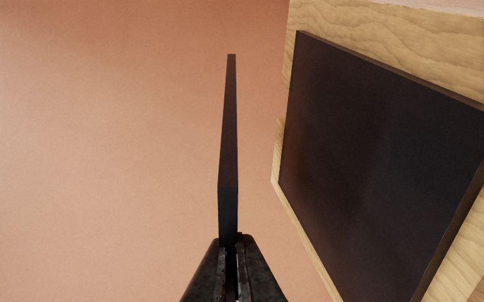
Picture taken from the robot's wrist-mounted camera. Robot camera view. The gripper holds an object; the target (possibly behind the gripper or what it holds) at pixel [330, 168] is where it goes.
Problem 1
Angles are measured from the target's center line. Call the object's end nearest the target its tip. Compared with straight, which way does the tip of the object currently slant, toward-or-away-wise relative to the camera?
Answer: Toward the camera
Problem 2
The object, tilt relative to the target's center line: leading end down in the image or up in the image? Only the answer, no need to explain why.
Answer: down
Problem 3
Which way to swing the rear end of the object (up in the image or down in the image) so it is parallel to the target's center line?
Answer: down
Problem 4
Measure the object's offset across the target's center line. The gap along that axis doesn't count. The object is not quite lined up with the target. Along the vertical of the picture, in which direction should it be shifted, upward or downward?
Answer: Upward
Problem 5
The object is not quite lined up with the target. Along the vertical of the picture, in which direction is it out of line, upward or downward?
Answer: Downward
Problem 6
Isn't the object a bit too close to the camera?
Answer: No
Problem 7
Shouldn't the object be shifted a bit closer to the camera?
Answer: Yes
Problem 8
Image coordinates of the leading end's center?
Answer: (235, 195)
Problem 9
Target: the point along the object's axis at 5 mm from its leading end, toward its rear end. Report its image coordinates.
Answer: (225, 195)
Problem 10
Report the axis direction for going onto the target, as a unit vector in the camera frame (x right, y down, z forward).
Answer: [0.97, -0.08, 0.21]
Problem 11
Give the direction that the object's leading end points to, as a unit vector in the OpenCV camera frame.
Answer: [1.00, 0.01, 0.03]
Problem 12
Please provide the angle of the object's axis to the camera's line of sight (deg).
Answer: 90
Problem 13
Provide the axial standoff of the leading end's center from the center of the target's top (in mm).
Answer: 47
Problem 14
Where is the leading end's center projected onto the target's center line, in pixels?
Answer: (238, 177)
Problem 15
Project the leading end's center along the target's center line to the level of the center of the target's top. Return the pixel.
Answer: (319, 185)
